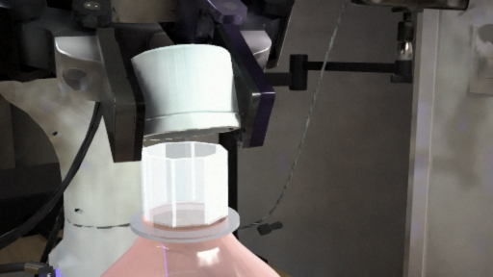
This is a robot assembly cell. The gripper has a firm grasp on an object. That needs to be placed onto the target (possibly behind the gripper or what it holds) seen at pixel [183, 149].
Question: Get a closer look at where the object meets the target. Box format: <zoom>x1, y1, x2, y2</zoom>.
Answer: <zoom>120, 10, 280, 170</zoom>
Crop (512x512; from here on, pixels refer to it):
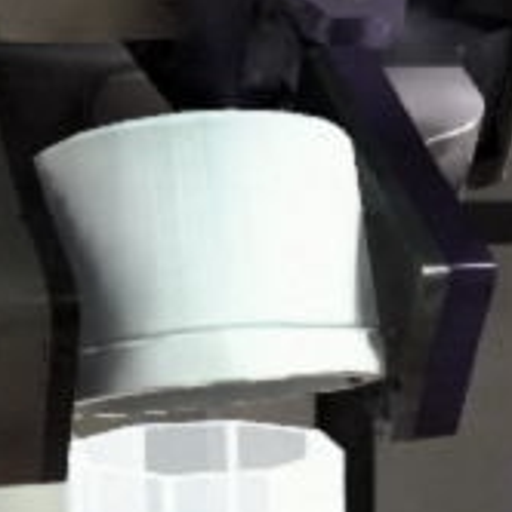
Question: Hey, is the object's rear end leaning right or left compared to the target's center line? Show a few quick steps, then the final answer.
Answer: Bottom at (216, 399)
20 mm back along its center line: (191, 186)
If it were straight, that would be at (212, 180)
The difference has a component of 21.0 px left
At about 11.08 px/mm, that's 21.0 / 11.08 = 1.9 mm
Its rear end leans asin(1.9 / 20) = 5° that way, so its bottom points right
Answer: Left
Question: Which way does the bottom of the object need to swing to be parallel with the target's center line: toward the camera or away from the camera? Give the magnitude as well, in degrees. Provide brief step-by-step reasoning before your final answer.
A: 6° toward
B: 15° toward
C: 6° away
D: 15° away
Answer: If it were straight, the object would be seen about 80° from end-on
It's seen about 95° from end-on
Its rear end leans 95 - 80 = 15° away from the camera, so its bottom points toward the camera
Answer: D
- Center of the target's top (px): (201, 446)
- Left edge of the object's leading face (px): (38, 419)
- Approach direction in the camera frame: [0.00, 0.98, 0.17]
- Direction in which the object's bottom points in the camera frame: [0.12, 0.99, -0.07]
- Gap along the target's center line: 4.8 mm
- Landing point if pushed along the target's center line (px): (217, 450)
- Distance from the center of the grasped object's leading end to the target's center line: 2.8 mm
